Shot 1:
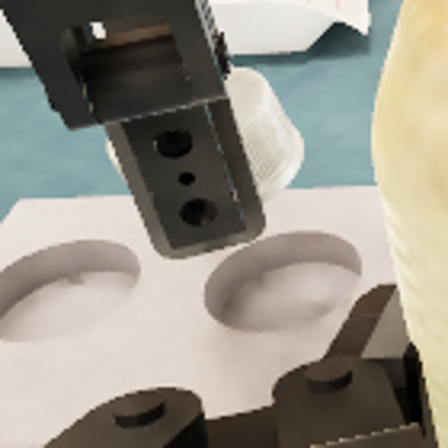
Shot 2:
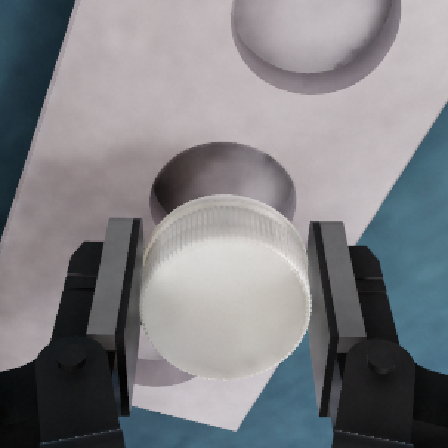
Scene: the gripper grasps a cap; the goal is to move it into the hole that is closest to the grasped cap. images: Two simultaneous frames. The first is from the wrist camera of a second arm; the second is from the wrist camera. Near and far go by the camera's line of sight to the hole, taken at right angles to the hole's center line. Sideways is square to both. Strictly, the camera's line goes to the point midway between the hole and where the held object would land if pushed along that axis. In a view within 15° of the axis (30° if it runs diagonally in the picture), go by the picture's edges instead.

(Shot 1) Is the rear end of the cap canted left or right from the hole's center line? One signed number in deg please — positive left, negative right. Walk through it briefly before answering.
Leading end at [225, 176]
10 mm back along its center line: [203, 141]
If it were straight, that would be at [213, 138]
The difference has a component of 9.5 px left
At about 4.92 px/mm, that's 9.5 / 4.92 = 1.9 mm
Its rear end leans asin(1.9 / 10) = 11° that way, so its leading end points right
Answer: 11
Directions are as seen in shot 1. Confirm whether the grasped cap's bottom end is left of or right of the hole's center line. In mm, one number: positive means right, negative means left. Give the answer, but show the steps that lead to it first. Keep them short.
Leading end at [225, 176], hole at [283, 278]
Gap along the axis ≈ 31.9 mm
Pushed straight in, it lands at [259, 284]
Its miss has a component of 24.9 px left
Scale that way ≈ 4.37 px/mm
Offset = 24.9 / 4.37 = 5.7 mm
Answer: -5.7
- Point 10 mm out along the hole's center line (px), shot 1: [274, 246]
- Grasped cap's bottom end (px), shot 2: [225, 269]
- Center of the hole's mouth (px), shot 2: [223, 204]
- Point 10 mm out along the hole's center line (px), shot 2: [223, 228]
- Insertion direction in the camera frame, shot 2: [-0.04, -0.62, 0.78]
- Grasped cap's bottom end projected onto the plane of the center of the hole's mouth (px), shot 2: [224, 186]
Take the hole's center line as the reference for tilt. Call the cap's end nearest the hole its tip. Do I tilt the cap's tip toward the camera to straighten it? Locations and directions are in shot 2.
Yes.
